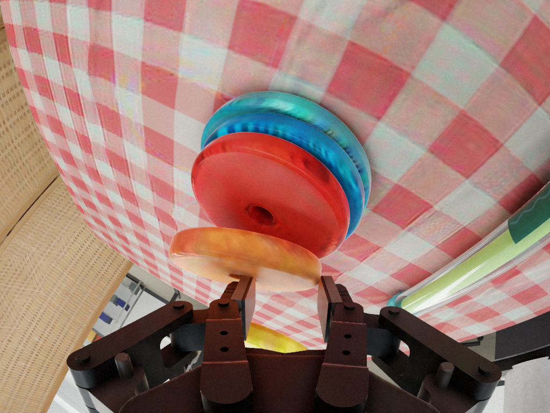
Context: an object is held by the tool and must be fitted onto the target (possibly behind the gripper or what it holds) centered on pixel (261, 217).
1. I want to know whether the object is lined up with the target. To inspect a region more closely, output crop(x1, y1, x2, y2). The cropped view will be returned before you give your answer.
crop(140, 70, 430, 360)
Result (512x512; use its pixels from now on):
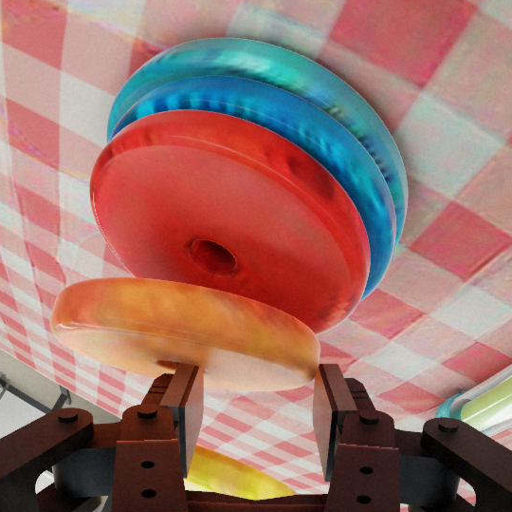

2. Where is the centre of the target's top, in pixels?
(214,260)

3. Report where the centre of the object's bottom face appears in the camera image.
(187,323)

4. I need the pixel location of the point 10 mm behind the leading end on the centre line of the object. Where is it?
(182,353)

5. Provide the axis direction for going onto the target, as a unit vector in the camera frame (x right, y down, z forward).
[0.36, -0.72, 0.59]

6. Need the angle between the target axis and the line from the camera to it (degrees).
57

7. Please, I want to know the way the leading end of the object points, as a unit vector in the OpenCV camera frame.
[0.14, -0.89, 0.42]

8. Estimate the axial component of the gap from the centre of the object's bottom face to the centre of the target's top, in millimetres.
18.2

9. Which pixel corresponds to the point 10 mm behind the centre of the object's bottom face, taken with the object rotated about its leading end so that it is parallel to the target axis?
(175,348)

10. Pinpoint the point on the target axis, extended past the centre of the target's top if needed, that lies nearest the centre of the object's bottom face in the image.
(191,304)

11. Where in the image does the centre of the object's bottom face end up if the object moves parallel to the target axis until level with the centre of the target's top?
(209,281)

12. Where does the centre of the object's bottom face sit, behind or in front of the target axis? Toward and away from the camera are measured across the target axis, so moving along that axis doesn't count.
behind

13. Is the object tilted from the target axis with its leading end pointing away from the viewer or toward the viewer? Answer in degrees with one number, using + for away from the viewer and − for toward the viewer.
-10

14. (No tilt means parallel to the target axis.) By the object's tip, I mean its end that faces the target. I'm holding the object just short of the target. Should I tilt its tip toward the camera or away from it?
Away from the camera.

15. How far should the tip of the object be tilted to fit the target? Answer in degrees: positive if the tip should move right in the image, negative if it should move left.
+16°

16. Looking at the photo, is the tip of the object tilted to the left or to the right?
To the left.
